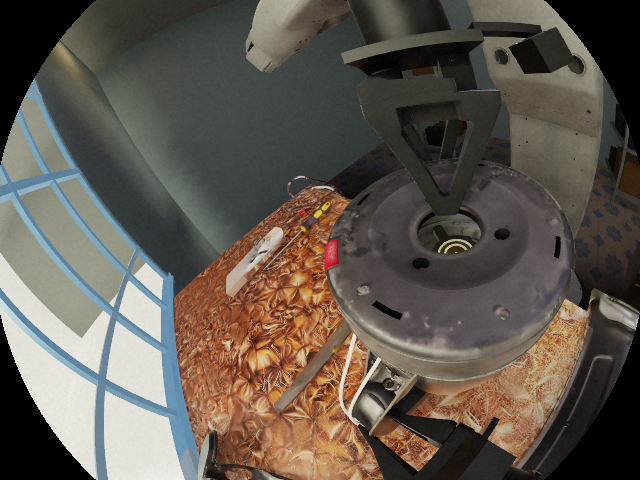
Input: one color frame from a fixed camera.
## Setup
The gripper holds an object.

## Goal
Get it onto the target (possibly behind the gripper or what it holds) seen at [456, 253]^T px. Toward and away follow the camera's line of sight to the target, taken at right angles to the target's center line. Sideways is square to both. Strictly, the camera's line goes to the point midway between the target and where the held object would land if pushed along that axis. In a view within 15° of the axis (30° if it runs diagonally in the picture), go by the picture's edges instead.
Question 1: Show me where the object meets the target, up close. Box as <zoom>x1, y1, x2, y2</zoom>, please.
<zoom>260, 80, 620, 440</zoom>
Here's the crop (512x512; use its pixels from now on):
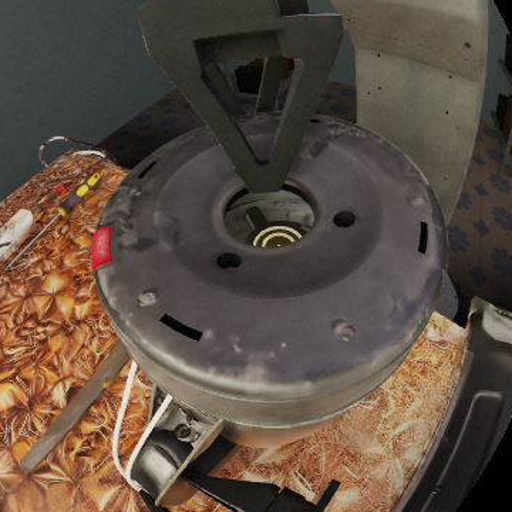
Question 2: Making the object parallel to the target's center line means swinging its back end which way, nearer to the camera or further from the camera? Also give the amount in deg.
0°
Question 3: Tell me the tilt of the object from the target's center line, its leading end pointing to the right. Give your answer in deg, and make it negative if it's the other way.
0
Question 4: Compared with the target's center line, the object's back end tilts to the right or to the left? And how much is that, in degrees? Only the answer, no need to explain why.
0°
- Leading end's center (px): [270, 246]
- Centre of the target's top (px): [279, 247]
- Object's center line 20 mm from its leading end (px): [269, 213]
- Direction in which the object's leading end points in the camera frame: [0.41, 0.70, 0.58]
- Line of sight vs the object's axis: 42°
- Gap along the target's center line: 3.3 mm
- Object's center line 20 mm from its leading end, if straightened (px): [269, 213]
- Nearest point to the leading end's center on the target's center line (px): [279, 242]
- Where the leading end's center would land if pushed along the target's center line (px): [270, 251]
